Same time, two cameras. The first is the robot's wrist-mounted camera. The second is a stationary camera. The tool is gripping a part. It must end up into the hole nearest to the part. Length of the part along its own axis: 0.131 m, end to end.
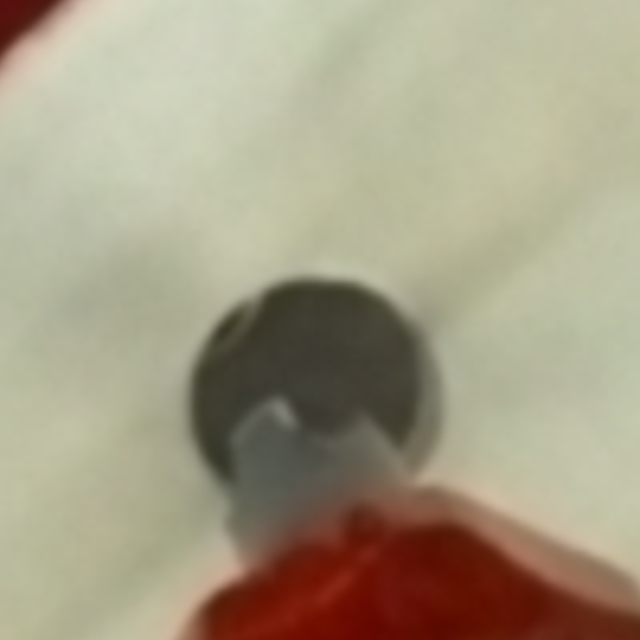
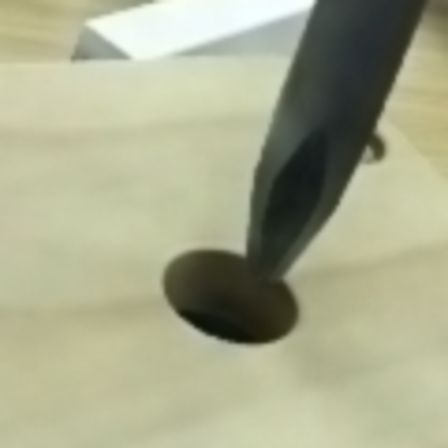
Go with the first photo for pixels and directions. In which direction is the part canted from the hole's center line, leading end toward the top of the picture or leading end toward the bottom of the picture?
up
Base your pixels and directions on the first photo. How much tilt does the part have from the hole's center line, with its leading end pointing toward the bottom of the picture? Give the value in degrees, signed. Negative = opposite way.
-9
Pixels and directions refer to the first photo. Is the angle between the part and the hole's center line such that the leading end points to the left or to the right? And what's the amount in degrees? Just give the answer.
left, 1°
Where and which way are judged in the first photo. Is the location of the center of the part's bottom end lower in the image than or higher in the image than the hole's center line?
lower
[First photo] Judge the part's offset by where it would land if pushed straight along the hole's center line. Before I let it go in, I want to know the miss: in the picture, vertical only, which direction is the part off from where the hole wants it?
Down
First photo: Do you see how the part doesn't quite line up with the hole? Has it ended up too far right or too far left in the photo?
It's ended up too far left.
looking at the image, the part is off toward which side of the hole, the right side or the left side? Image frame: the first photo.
the left side
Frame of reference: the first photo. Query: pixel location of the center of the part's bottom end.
[284, 431]
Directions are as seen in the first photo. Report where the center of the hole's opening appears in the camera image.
[316, 403]
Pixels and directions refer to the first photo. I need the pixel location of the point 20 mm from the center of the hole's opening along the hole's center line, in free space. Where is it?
[356, 446]
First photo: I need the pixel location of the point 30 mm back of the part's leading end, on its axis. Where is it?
[353, 589]
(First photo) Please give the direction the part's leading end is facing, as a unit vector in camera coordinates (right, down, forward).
[-0.02, -0.26, 0.96]
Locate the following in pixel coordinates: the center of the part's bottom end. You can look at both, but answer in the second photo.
[262, 273]
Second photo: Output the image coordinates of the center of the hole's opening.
[231, 294]
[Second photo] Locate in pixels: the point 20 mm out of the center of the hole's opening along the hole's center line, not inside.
[296, 147]
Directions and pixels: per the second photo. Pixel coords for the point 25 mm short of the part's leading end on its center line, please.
[345, 66]
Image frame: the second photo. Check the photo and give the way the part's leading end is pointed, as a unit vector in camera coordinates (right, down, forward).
[-0.40, 0.85, 0.34]
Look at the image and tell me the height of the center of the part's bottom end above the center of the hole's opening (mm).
3.0 mm
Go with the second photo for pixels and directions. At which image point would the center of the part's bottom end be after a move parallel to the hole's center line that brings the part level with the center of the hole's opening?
[253, 294]
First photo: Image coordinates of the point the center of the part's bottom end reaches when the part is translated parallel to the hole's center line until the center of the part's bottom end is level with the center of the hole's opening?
[279, 424]
